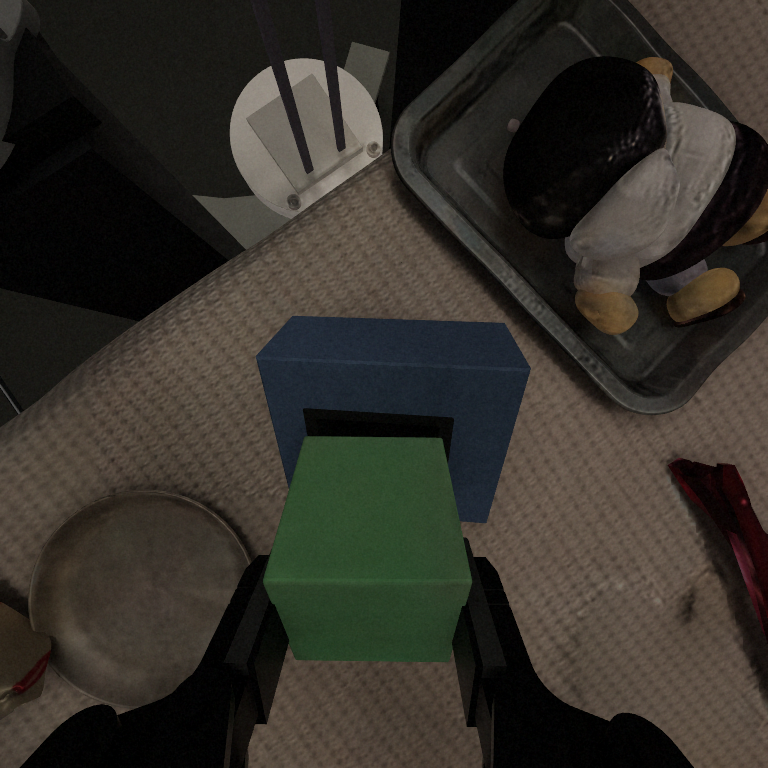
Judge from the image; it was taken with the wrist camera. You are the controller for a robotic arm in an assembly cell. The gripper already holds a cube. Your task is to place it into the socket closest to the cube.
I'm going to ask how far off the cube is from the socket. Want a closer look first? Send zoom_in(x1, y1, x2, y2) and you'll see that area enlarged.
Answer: zoom_in(240, 380, 620, 760)
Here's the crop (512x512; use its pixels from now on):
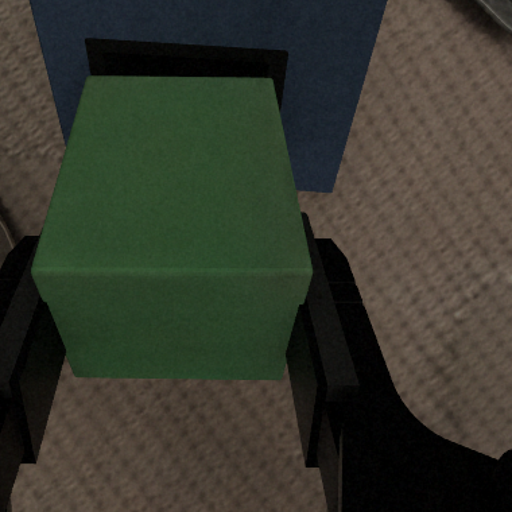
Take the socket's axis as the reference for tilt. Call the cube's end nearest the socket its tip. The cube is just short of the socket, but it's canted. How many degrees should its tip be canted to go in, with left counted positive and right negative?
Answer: -4°
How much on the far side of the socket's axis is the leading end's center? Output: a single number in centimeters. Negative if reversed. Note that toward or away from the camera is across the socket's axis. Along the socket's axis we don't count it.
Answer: -0.72
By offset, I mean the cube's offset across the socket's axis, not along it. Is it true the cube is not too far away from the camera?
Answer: Yes
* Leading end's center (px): [182, 137]
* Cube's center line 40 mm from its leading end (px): [175, 283]
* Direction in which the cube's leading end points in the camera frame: [0.02, -0.55, 0.84]
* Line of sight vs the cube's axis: 50°
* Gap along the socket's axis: 1.51 cm
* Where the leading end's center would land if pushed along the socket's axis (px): [187, 100]
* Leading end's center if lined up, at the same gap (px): [180, 152]
